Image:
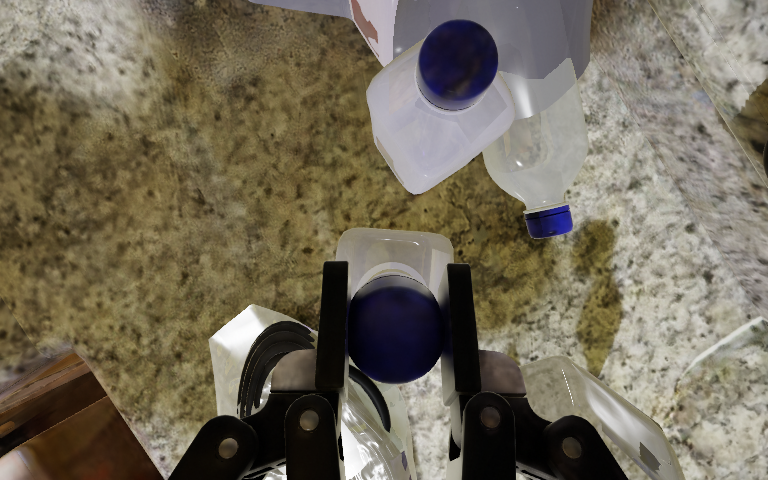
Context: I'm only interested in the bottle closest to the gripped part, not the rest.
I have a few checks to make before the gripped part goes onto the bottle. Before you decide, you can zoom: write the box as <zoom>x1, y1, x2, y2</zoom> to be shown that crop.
<zoom>330, 230, 480, 380</zoom>
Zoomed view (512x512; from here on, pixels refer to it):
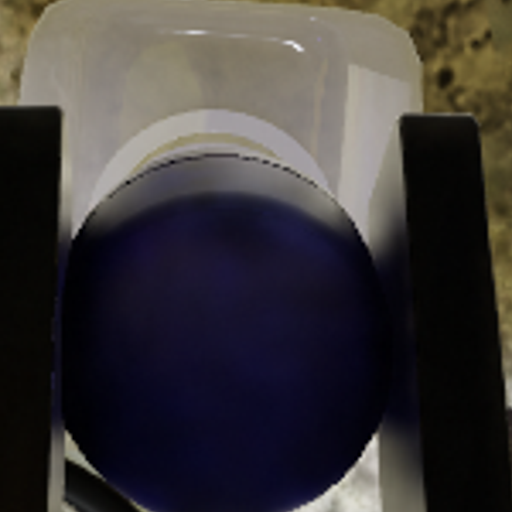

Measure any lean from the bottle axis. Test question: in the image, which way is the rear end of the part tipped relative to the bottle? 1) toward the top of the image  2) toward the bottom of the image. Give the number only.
2

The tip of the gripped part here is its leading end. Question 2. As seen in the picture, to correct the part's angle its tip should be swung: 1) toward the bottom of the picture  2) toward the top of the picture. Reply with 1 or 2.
1

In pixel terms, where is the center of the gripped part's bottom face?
(217, 300)

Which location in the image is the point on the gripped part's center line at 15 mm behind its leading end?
(221, 360)

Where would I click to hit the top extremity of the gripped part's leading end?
(218, 146)

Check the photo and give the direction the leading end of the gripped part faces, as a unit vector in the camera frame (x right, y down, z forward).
[0.00, -0.17, 0.99]

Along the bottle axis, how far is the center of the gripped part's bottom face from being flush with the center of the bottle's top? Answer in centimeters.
Can't tell exactly when looking along the axis: probably 0.90 to 2.70 cm. A look from the side would help.

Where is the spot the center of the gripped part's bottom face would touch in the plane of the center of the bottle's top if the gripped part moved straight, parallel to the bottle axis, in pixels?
(215, 261)

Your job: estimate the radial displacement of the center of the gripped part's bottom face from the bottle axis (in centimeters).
0.04
